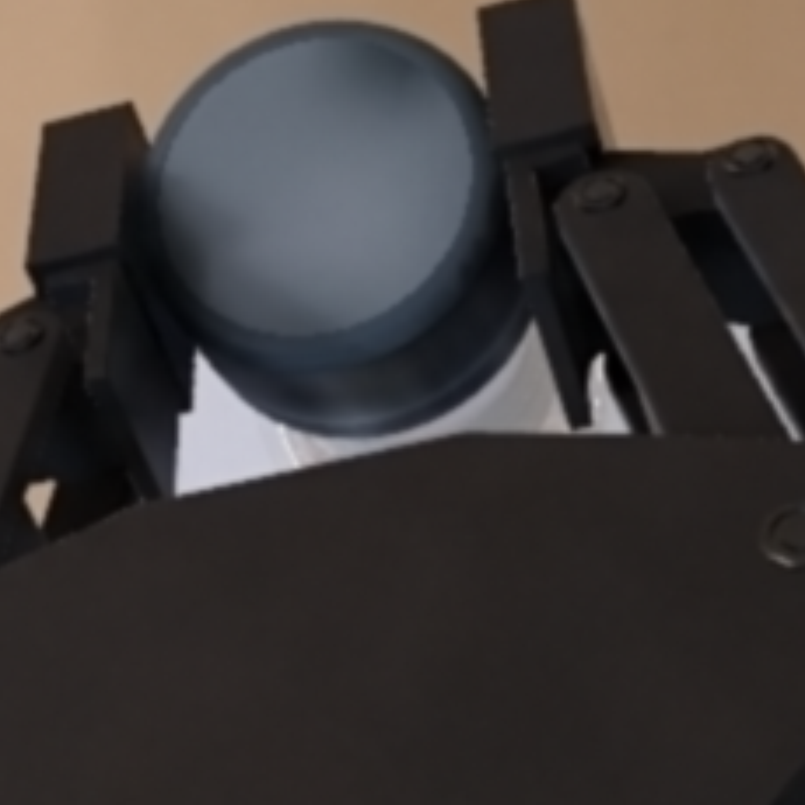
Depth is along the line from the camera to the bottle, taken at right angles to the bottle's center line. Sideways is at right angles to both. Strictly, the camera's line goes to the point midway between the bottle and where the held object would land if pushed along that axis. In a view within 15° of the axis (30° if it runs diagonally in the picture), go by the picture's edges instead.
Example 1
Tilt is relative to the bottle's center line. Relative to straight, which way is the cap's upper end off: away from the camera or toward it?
Its upper end is off away from the camera.
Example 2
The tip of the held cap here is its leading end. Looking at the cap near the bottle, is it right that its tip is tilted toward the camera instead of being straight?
Yes
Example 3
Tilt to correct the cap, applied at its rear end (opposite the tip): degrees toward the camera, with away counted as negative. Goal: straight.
3°
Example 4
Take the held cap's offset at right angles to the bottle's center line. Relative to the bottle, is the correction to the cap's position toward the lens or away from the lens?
Toward the lens
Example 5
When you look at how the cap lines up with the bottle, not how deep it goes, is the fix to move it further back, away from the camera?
No
